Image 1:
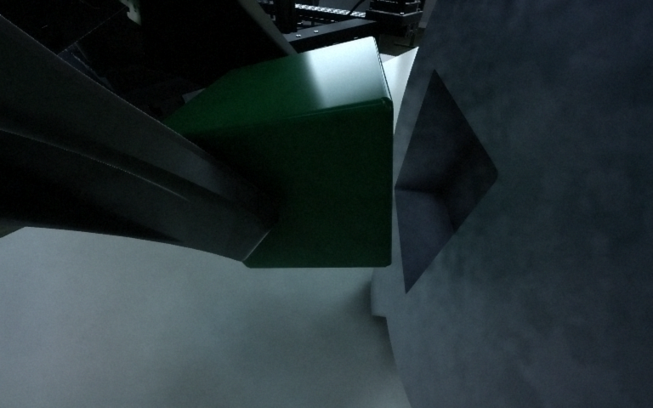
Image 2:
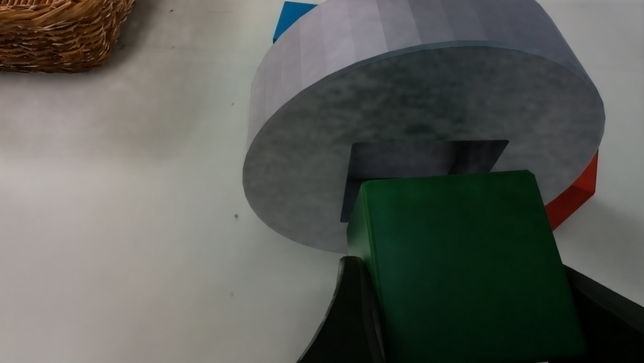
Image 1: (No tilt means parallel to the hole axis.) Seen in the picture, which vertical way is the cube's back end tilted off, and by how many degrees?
Down, 11°

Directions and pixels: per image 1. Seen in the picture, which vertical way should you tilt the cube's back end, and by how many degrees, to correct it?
Up, 11°

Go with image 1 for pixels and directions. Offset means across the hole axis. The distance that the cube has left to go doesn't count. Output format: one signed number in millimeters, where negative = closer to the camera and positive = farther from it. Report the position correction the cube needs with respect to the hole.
5

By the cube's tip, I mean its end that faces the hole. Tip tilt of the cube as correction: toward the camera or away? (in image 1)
As correction, the tip should be tilted 6° away from the camera.

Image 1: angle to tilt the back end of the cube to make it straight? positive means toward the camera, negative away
+6°

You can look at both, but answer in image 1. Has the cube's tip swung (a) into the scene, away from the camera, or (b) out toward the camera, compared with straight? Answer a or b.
b

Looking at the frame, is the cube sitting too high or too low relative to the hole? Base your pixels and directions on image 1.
Too high

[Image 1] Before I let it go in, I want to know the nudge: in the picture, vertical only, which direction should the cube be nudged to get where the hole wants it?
Down

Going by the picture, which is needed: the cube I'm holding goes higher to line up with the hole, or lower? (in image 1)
lower
